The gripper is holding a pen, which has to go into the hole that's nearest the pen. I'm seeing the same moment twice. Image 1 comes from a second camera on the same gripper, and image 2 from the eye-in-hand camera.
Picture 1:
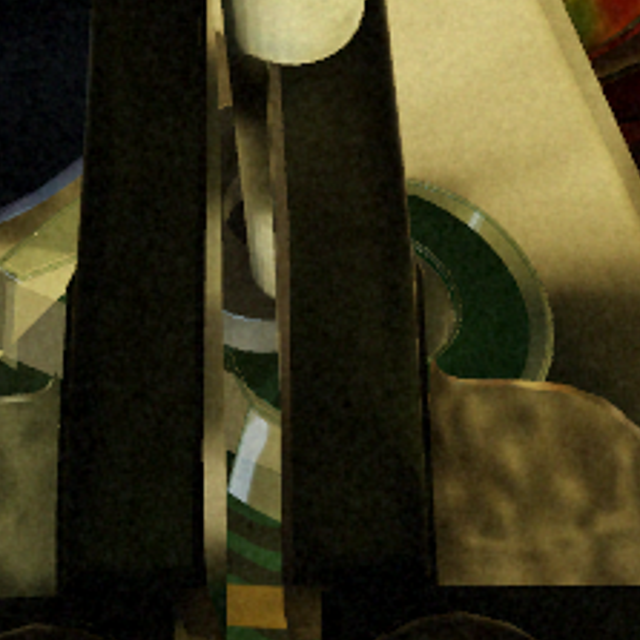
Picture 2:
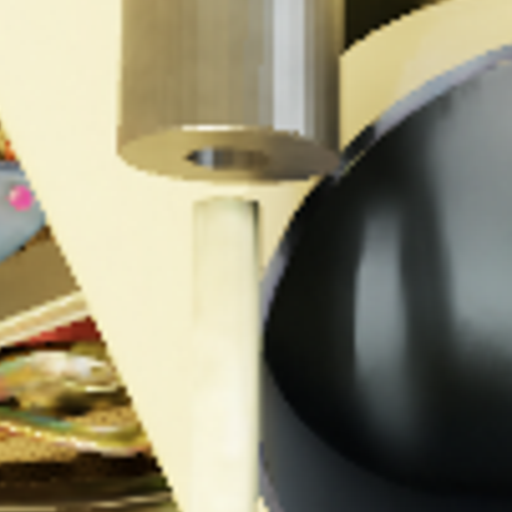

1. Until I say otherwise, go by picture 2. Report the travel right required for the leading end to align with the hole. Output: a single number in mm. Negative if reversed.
0.2
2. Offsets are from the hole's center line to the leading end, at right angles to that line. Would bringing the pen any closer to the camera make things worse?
Yes
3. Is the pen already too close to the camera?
Yes
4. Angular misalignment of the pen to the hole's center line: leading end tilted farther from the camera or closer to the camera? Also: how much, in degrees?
closer, 2°
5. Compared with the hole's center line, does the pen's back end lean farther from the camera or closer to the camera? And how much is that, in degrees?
farther, 2°
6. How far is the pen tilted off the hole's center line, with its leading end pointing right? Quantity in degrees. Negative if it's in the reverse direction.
-1
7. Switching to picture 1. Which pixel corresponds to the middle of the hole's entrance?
[269, 206]
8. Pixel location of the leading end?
[286, 266]
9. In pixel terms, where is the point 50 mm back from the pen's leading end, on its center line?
[288, 148]
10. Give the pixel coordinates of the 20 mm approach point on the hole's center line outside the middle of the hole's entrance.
[273, 170]
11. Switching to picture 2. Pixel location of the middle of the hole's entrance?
[229, 159]
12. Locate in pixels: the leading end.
[226, 202]
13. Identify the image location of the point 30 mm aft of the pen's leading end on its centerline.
[224, 457]
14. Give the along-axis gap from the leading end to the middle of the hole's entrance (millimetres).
7.5 mm
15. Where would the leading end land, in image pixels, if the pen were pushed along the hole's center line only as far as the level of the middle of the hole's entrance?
[227, 140]
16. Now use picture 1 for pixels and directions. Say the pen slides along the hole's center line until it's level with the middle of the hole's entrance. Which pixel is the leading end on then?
[284, 276]
